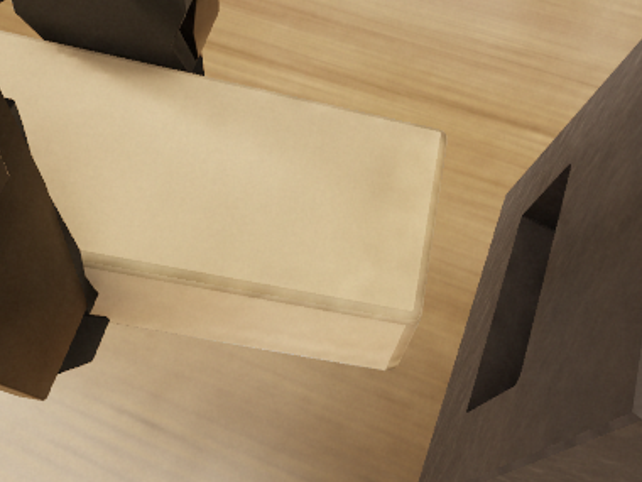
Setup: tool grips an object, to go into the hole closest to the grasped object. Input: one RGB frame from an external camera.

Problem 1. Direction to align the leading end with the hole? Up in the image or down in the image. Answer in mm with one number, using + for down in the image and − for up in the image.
0
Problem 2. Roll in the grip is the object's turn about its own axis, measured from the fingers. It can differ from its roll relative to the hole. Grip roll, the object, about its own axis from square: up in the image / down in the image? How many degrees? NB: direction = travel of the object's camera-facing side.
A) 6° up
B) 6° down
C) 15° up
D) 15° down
A
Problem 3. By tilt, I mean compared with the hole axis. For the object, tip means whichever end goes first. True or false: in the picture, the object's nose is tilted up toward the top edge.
True
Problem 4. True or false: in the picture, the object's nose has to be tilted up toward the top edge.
False
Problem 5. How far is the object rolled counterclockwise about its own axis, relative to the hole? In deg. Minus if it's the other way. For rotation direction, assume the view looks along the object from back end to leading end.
8
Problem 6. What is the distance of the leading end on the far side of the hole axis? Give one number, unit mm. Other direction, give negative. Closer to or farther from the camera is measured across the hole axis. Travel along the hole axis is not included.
-3
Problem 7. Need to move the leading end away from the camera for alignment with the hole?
Yes
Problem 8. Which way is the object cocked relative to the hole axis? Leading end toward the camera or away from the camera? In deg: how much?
Toward, 1°
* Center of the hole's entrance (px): [520, 284]
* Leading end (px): [429, 245]
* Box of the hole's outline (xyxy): [465, 161, 572, 415]
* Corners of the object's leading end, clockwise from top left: [451, 128], [427, 322], [404, 376], [430, 190]
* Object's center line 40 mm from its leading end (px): [112, 180]
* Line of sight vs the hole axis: 74°
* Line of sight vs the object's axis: 84°
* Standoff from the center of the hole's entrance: 14 mm
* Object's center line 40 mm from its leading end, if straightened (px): [136, 113]
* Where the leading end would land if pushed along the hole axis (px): [524, 289]
